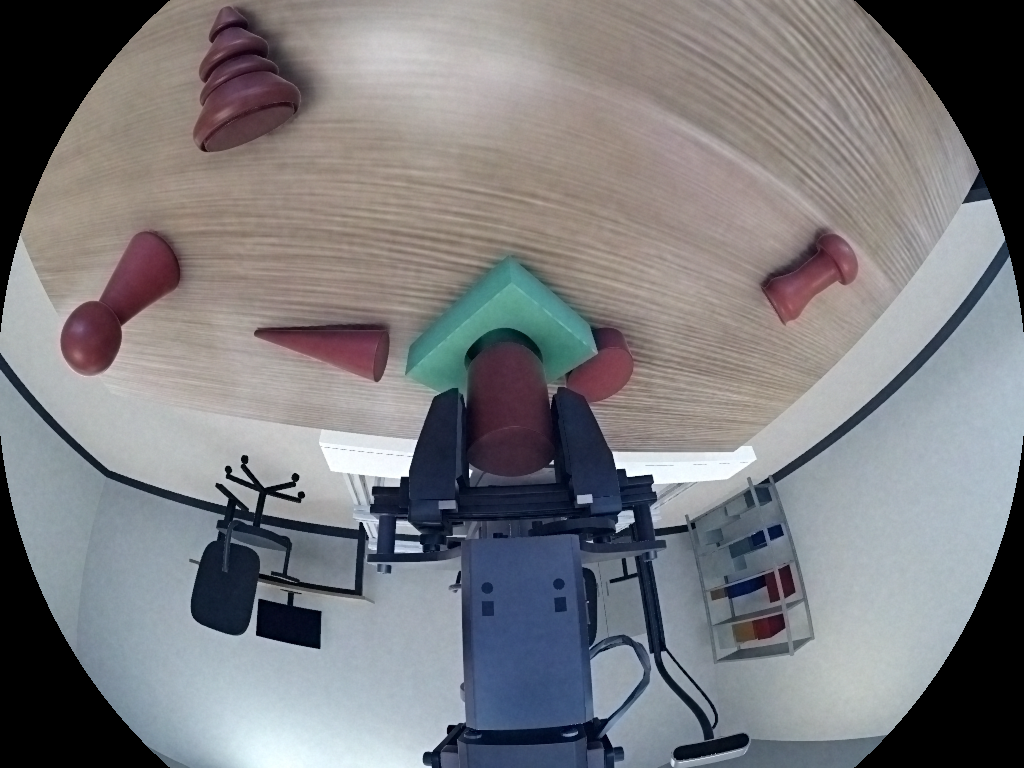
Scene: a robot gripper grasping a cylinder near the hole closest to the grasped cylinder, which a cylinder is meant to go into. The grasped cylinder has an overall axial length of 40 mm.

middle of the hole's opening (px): (505,362)
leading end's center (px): (507,373)
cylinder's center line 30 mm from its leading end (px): (513,432)
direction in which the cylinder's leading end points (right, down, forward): [-0.08, -0.78, 0.62]
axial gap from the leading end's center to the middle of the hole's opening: 6.1 mm
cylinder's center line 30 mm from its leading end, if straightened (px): (512,433)
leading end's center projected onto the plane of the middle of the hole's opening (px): (506,363)
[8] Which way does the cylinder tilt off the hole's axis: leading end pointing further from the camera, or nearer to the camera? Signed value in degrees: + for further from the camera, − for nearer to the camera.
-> 1
